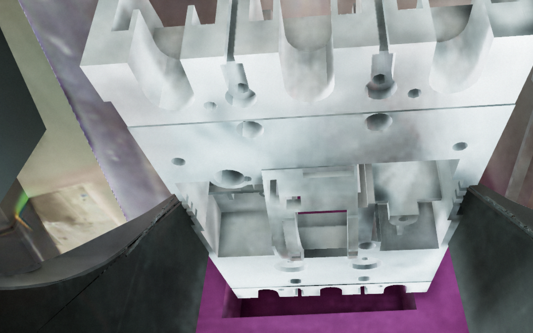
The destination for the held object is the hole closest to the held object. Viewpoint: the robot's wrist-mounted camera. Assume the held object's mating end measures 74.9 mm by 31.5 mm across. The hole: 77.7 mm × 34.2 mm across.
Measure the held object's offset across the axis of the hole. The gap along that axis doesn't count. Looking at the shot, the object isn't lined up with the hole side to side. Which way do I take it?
Left
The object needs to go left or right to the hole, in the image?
Left
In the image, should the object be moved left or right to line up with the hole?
Left
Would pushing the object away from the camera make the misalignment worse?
Yes
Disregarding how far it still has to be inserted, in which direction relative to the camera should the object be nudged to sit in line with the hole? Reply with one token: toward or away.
toward
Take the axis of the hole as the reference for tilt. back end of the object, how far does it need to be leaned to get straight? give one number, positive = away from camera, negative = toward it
+16°
